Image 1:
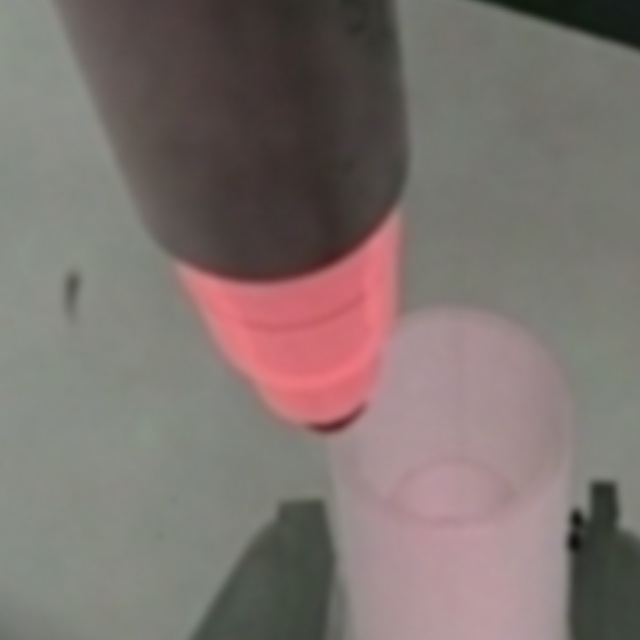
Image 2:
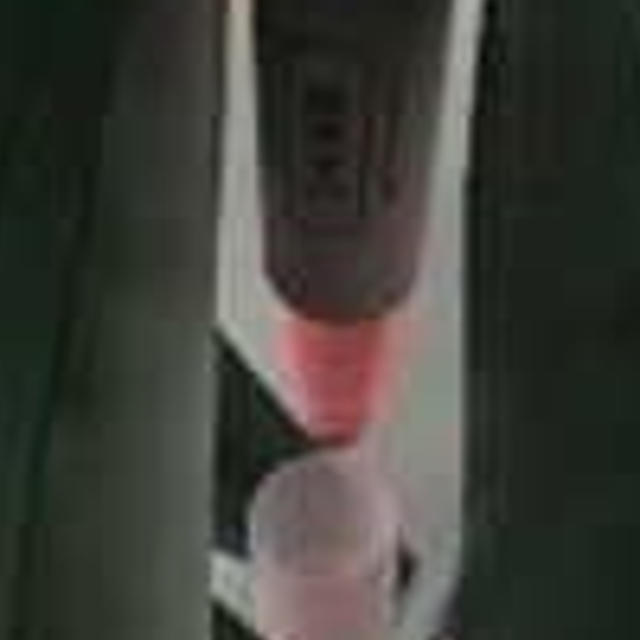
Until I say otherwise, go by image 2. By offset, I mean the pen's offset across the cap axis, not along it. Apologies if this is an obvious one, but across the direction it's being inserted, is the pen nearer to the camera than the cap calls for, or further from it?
further
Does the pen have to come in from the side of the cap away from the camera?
Yes
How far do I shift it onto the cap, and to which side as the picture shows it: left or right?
0.7 mm to the left
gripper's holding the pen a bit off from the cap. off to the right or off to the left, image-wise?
to the right
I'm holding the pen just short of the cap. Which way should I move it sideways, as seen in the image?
Left.
